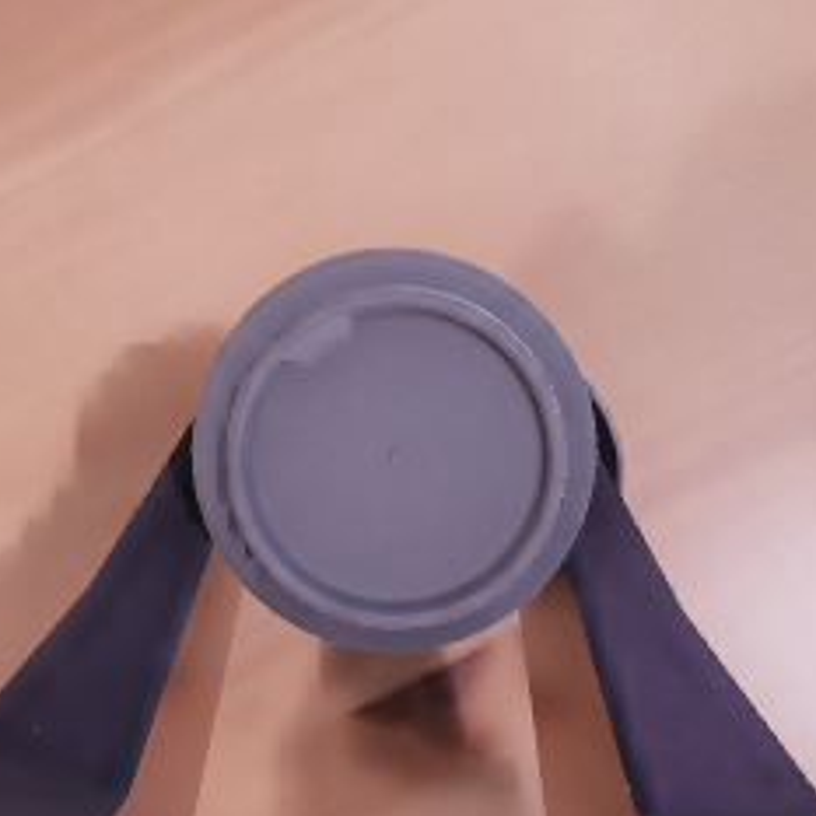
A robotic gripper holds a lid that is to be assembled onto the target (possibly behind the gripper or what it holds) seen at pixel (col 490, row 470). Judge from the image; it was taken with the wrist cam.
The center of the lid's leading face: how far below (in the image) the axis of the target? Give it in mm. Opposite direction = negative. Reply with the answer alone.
0.2
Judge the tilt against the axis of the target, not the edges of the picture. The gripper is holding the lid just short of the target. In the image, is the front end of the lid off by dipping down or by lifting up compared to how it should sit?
up
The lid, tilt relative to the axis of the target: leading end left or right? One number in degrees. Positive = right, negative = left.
-1
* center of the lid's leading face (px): [394, 447]
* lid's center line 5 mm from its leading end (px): [395, 455]
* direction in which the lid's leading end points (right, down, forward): [-0.03, -0.03, 1.00]
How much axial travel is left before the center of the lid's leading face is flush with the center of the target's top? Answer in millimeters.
Unclear when looking along the axis: about 28 to 46 mm. A look from the side would settle it.
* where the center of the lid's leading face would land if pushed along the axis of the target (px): [393, 472]
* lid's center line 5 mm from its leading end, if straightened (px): [394, 442]
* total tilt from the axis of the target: 13°
